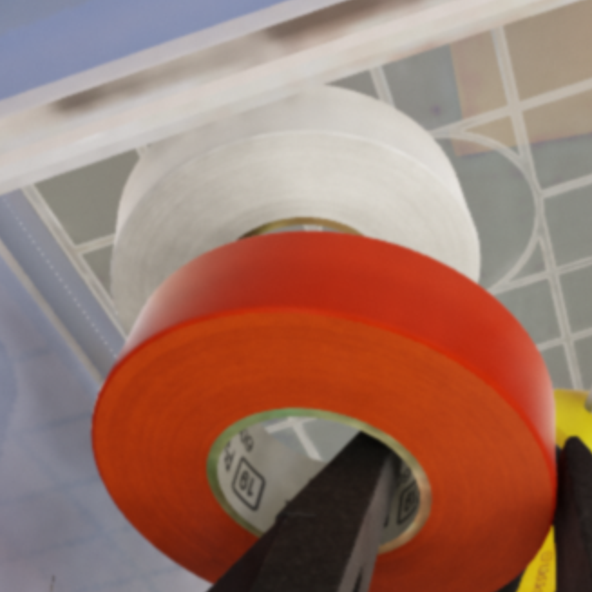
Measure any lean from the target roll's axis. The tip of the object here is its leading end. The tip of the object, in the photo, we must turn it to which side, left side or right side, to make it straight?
left

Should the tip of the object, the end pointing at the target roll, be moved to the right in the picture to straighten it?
No

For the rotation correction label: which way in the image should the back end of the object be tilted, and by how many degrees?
Right, 16°

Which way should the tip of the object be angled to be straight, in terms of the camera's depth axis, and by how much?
Toward the camera, 3°

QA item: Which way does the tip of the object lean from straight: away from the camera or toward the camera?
The tip leans 3° away from the camera.

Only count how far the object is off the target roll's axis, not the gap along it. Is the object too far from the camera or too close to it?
Too far from the camera, by 0.9 mm.

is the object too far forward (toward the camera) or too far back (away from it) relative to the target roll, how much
too far back, 0.9 mm

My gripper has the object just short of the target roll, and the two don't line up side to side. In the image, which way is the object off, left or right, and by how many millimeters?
Right, 4.3 mm

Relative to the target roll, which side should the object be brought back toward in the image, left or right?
Left
